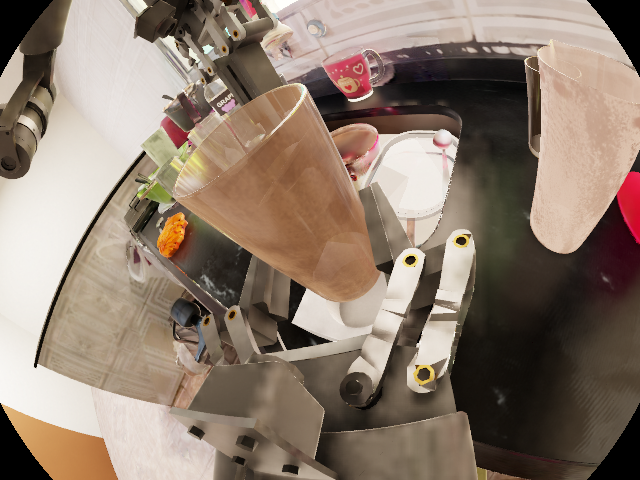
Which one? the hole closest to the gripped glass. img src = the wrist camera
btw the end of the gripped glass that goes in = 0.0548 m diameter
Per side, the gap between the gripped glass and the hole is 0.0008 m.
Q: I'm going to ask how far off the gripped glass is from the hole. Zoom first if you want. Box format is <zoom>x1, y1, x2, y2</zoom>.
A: <zoom>130, 0, 480, 350</zoom>
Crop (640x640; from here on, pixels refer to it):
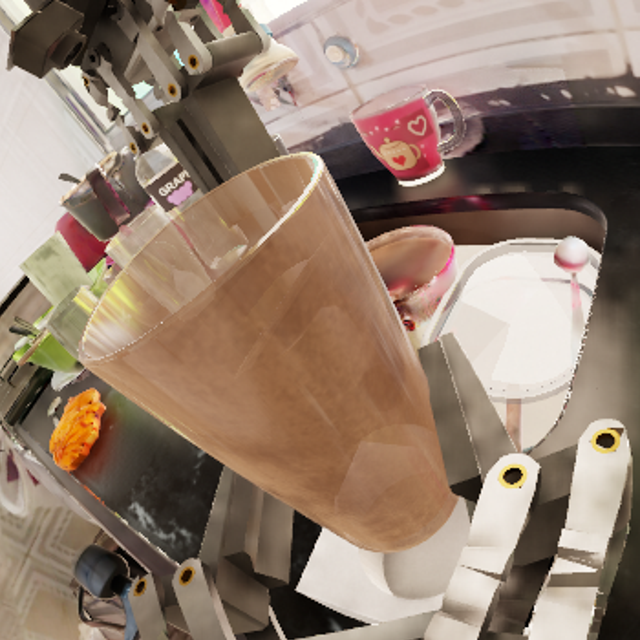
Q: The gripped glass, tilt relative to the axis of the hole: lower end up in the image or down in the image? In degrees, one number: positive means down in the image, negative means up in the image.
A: 0
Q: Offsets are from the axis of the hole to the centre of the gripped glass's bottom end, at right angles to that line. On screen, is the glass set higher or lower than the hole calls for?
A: higher
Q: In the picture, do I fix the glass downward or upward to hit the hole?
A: Fix it downward in the picture.
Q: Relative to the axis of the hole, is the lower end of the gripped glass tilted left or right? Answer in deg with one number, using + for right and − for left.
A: 1
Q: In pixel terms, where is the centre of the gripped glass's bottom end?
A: [396, 488]
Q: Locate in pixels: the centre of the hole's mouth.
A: [420, 532]
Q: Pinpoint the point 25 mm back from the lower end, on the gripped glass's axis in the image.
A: [366, 454]
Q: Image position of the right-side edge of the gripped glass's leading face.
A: [462, 471]
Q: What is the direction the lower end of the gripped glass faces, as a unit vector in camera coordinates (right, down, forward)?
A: [0.46, 0.53, 0.72]
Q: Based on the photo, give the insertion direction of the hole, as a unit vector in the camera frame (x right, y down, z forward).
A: [0.45, 0.54, 0.72]
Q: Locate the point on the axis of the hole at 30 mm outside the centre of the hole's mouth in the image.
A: [393, 501]
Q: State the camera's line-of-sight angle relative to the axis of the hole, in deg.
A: 29
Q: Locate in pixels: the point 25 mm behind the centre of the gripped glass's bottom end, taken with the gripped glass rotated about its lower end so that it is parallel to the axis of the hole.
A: [367, 453]
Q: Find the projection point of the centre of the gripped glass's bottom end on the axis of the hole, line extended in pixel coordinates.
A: [396, 503]
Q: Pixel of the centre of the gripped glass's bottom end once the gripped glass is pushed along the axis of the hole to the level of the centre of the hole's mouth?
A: [420, 518]
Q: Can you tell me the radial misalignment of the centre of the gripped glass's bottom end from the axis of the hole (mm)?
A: 6.2
